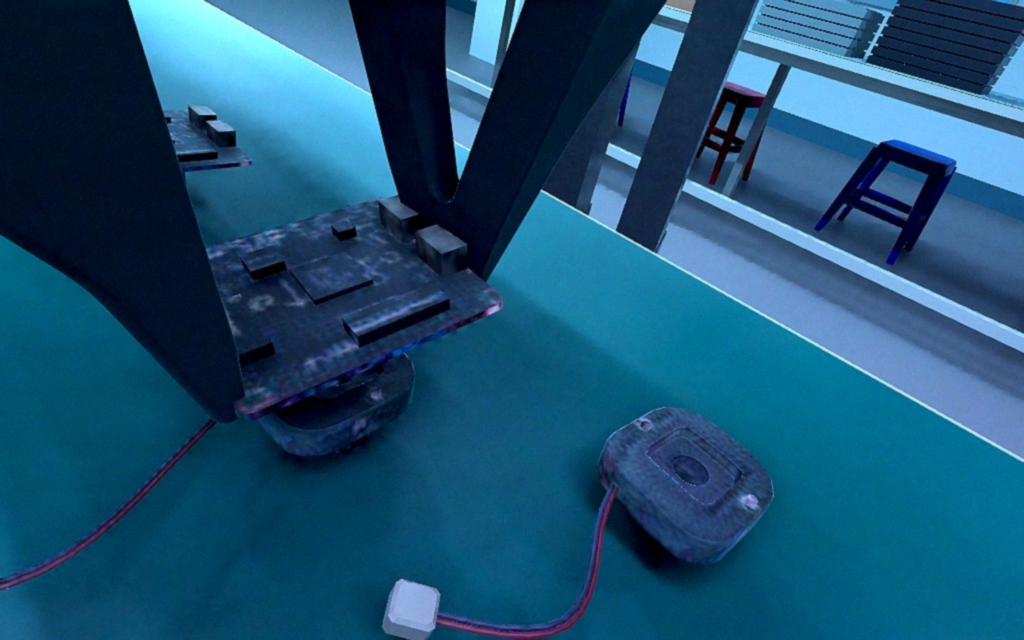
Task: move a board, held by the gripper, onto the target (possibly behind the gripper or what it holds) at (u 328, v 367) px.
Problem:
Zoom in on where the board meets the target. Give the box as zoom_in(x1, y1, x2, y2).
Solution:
zoom_in(80, 60, 580, 560)
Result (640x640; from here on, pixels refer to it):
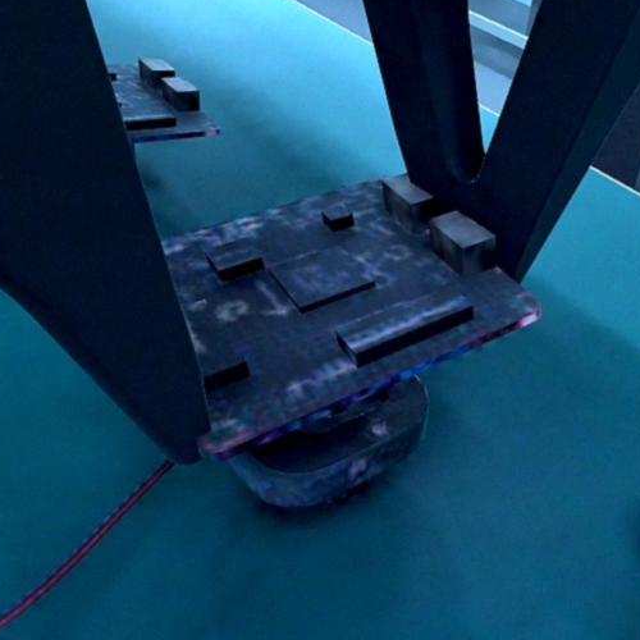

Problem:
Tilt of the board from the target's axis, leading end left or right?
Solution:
Right

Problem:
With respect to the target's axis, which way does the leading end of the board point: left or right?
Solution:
Right

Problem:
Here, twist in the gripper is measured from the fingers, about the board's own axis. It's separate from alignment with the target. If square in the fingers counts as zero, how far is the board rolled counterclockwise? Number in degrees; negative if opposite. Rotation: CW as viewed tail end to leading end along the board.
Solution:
-6.5
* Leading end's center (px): (321, 295)
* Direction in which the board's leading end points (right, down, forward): [-0.05, 0.77, 0.64]
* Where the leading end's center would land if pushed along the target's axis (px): (318, 392)

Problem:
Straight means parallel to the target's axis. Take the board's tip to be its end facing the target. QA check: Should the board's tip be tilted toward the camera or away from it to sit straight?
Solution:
The tip should be tilted 3.0° toward the camera.

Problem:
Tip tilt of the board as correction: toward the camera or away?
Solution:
As correction, the tip should be tilted 3.0° toward the camera.
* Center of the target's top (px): (318, 393)
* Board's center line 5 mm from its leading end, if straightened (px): (322, 258)
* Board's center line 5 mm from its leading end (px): (314, 259)

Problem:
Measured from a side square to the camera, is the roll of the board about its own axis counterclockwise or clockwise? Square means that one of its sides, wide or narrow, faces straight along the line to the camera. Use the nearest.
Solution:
Counterclockwise

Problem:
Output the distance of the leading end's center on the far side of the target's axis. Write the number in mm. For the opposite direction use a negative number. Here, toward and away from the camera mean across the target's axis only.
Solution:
0.2

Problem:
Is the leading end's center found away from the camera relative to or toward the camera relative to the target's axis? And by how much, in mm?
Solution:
Away, 0.2 mm
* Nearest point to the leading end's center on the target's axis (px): (321, 295)
